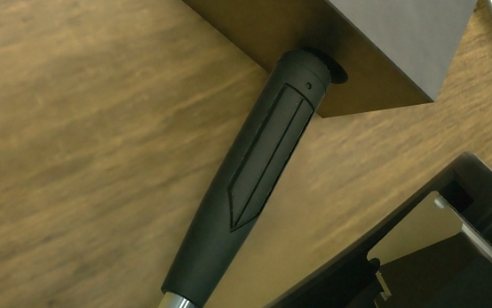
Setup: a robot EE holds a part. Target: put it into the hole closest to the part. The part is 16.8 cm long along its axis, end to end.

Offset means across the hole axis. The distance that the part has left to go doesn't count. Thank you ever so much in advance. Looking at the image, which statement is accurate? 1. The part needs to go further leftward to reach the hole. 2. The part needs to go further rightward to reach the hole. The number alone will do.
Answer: 2

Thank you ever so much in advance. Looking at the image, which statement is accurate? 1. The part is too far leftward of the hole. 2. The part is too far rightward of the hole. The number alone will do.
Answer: 1

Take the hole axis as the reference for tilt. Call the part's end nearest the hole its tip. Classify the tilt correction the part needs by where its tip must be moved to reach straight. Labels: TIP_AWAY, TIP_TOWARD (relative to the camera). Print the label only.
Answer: TIP_TOWARD

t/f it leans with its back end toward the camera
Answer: true
